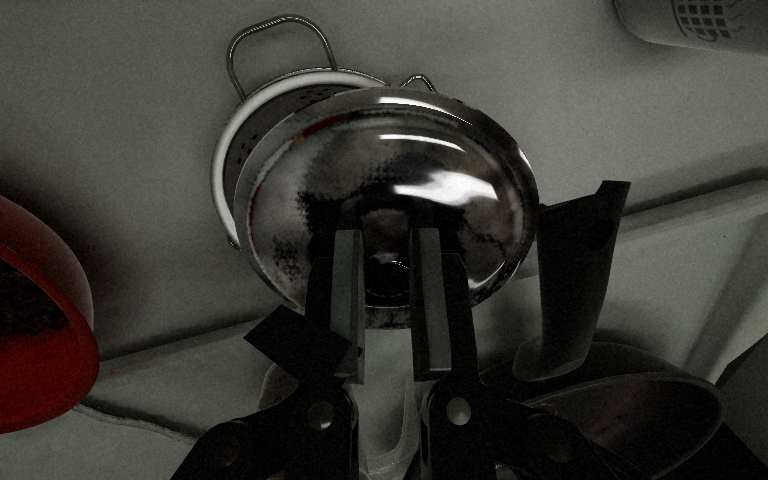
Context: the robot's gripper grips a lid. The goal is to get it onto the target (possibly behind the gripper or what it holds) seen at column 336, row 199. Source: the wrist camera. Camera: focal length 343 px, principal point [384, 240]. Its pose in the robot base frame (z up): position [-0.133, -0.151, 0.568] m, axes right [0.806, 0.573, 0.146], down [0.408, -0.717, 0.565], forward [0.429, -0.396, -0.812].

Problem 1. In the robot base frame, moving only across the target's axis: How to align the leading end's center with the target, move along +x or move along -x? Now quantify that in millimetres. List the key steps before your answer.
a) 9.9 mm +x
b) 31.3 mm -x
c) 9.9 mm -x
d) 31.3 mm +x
Move right ≈ -16.2 mm, along [0.75, 0.66, 0.00]
Move farther from the camera ≈ 3.4 mm, along [0.66, -0.75, 0.00]
x: -16.2 × 0.75 + 3.4 × 0.66 = -9.9 mm
Answer: c
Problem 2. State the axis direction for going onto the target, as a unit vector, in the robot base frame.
[0.00, 0.00, -1.00]
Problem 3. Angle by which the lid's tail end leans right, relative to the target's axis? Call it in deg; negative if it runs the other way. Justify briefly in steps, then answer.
Leading end at [386, 239]
10 mm back along its center line: [387, 260]
If it were straight, that would be at [391, 257]
The difference has a component of 4.6 px left
At about 3.22 px/mm, that's 4.6 / 3.22 = 1.4 mm
Its tail end leans asin(1.4 / 10) = 8° that way, so its leading end points right
Answer: -8
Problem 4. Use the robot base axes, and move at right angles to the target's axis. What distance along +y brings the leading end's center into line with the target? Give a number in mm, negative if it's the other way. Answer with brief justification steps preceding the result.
Move right ≈ -16.2 mm, along [0.75, 0.66, 0.00]
Move farther from the camera ≈ 3.4 mm, along [0.66, -0.75, 0.00]
y: -16.2 × 0.66 + 3.4 × -0.75 = -13.2 mm
Answer: -13.2
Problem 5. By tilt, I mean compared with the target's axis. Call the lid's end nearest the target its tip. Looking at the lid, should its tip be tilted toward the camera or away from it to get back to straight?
away
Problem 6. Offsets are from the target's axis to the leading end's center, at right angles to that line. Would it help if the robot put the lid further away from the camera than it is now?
Yes
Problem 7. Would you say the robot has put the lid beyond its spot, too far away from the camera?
No
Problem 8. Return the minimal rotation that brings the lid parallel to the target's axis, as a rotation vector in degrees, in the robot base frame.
[-9, 3, 0]
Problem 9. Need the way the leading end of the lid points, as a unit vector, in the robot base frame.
[0.05, 0.16, -0.99]
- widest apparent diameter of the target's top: 240 px
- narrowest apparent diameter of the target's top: 213 px
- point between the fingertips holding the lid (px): [387, 244]
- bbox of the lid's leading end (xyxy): [234, 85, 538, 326]
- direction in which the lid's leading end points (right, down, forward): [-0.01, -0.65, 0.76]
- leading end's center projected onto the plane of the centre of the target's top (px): [372, 186]
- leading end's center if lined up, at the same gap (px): [340, 255]
